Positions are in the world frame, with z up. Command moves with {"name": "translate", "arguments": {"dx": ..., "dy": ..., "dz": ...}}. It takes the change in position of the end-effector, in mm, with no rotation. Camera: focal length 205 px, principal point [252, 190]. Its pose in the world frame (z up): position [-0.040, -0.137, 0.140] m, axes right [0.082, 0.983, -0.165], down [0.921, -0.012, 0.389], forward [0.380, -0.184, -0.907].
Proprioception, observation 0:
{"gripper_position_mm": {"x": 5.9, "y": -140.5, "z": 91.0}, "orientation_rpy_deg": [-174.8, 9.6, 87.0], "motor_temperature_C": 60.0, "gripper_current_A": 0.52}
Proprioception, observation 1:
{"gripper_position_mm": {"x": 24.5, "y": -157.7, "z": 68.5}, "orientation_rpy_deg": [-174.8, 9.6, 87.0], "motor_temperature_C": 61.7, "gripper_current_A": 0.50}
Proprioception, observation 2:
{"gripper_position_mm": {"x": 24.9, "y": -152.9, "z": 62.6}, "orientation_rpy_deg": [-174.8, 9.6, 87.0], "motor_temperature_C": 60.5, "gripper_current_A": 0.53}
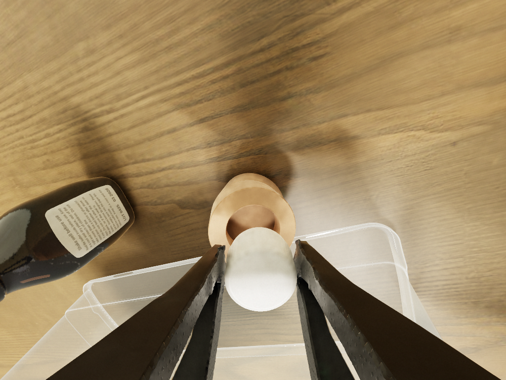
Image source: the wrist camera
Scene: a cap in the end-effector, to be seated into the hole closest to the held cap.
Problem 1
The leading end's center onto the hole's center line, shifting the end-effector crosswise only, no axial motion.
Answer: {"name": "translate", "arguments": {"dx": -4.6, "dy": -0.1, "dz": -0.8}}
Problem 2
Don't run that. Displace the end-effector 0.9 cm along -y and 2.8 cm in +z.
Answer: {"name": "translate", "arguments": {"dx": 0.0, "dy": -9.0, "dz": 28.0}}
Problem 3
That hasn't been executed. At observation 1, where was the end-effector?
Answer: {"x": 24.5, "y": -157.7, "z": 68.5}
